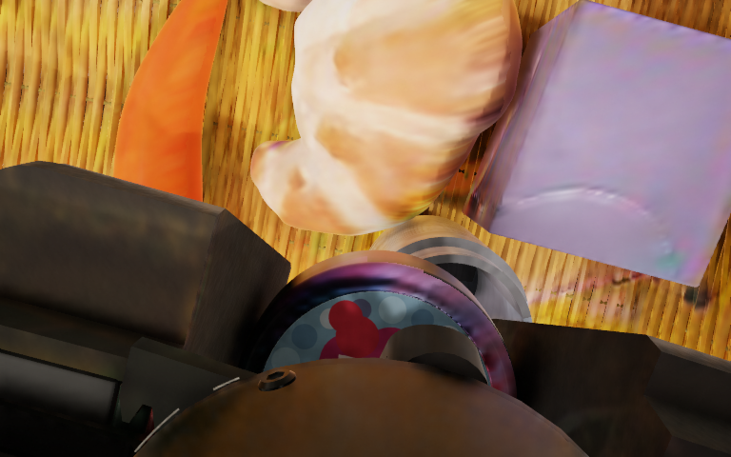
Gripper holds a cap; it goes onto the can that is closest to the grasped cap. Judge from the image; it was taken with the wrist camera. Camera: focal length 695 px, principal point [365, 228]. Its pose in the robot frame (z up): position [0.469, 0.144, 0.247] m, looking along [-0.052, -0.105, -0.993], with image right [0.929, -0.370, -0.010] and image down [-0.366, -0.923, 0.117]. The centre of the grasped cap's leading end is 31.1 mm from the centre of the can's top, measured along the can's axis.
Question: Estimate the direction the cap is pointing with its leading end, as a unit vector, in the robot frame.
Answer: [-0.01, -0.02, -1.00]
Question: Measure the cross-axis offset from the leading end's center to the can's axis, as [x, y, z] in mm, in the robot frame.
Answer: [16.4, -7.6, 0.0]
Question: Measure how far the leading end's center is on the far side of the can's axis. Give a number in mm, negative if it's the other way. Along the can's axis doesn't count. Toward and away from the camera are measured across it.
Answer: -4.7
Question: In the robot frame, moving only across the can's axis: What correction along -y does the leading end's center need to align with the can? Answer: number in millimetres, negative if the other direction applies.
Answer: 7.6
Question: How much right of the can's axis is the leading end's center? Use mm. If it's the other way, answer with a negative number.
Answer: -17.4
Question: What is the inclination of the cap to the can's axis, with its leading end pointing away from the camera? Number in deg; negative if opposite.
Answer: 0.9
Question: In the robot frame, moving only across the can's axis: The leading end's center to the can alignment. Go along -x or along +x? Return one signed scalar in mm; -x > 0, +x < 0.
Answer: -16.4
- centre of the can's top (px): [449, 337]
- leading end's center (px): [374, 375]
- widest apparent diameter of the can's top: 168 px
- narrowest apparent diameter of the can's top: 161 px
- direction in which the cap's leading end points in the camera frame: [0.01, -0.10, 0.99]
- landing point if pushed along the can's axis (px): [374, 332]
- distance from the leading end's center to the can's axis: 18.0 mm
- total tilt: 0.9°
